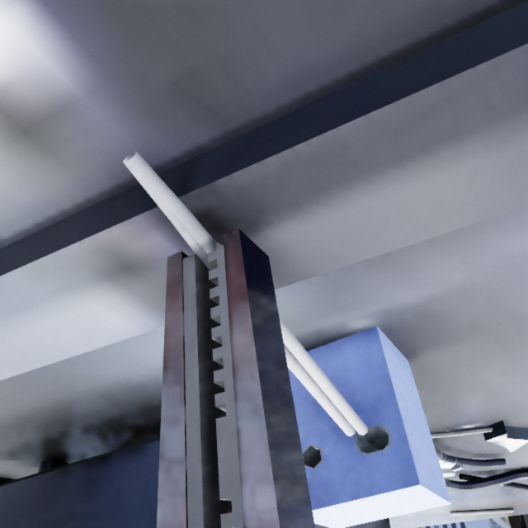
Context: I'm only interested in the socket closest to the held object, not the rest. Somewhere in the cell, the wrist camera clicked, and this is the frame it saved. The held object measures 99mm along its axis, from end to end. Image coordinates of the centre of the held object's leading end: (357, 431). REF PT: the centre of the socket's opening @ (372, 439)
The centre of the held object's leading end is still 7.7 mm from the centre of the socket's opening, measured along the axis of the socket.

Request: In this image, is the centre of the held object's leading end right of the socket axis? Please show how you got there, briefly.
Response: Leading end at (357, 431), socket at (372, 439)
Gap along the axis ≈ 7.7 mm
Pushed straight in, it lands at (367, 438)
Its miss has a component of 4.8 px left
Scale that way ≈ 3.29 px/mm
Offset = 4.8 / 3.29 = 1.5 mm
Final answer: no

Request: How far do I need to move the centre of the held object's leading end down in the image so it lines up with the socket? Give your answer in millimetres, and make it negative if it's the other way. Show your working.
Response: Leading end at (357, 431), socket at (372, 439)
Gap along the axis ≈ 7.7 mm
Pushed straight in, it lands at (367, 438)
Its miss has a component of 2.4 px up in the image
Scale that way ≈ 3.52 px/mm
Offset = 2.4 / 3.52 = 0.7 mm
Final answer: 0.7

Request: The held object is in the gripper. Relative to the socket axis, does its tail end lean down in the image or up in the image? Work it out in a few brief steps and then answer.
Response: Leading end at (357, 431)
50 mm back along its center line: (269, 325)
If it were straight, that would be at (268, 373)
The difference has a component of 50.9 px up in the image
At about 4.19 px/mm, that's 50.9 / 4.19 = 12.1 mm
Its tail end leans asin(12.1 / 50) = 14° that way, so its leading end points down in the image
Final answer: up

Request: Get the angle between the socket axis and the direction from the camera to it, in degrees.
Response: 24

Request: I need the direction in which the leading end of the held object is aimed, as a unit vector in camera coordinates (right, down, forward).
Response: [0.50, 0.67, 0.55]

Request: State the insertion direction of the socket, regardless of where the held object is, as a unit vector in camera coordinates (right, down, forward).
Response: [0.51, 0.48, 0.71]

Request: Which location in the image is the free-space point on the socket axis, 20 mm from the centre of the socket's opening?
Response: (345, 421)

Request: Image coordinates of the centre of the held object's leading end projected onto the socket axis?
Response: (362, 433)
